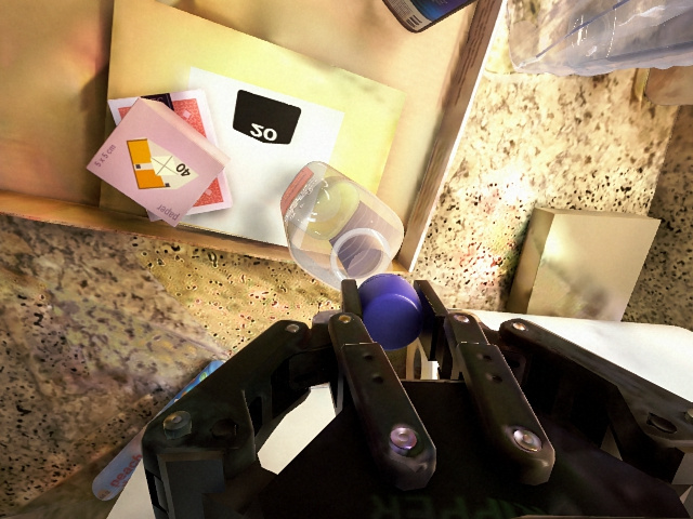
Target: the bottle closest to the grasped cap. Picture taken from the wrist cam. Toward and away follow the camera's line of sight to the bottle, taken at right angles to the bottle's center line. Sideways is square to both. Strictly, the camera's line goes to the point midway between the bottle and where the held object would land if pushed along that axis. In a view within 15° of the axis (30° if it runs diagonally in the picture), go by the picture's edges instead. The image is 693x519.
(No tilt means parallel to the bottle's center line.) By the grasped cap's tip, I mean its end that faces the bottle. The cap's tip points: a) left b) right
b
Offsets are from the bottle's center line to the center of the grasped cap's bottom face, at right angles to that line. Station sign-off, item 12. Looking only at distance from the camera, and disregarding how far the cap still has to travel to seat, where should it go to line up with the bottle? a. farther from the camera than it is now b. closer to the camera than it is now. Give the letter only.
b
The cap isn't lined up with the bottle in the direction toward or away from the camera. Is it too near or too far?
Too far
